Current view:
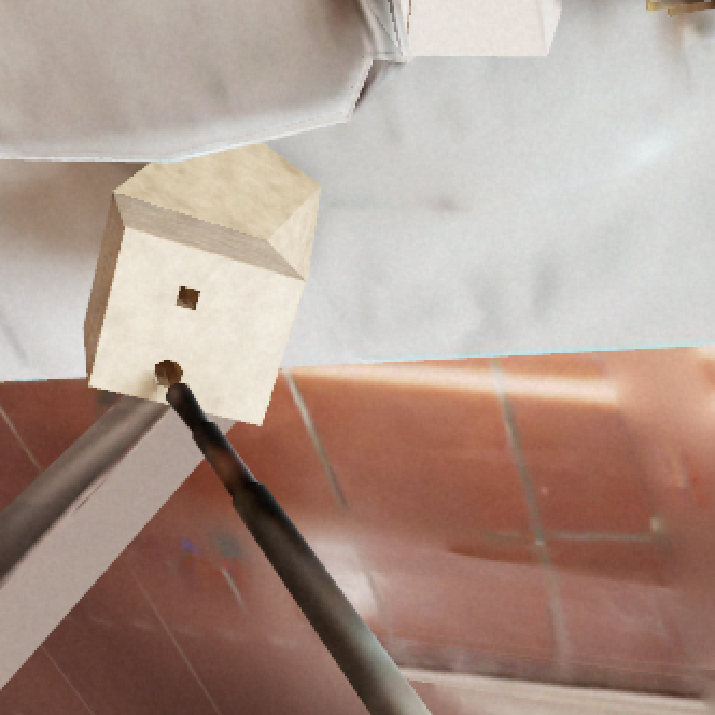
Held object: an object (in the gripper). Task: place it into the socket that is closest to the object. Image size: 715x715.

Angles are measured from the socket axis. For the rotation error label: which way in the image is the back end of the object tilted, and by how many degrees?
Right, 9.9°

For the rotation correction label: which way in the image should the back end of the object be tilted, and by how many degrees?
Left, 9.9°

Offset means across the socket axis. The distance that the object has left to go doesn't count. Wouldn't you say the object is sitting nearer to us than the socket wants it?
No

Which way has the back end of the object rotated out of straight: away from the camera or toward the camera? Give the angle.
Away from the camera, 13.8°

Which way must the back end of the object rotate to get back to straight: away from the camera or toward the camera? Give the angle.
Toward the camera, 13.8°

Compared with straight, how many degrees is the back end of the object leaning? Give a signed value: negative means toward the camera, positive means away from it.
+13.8°
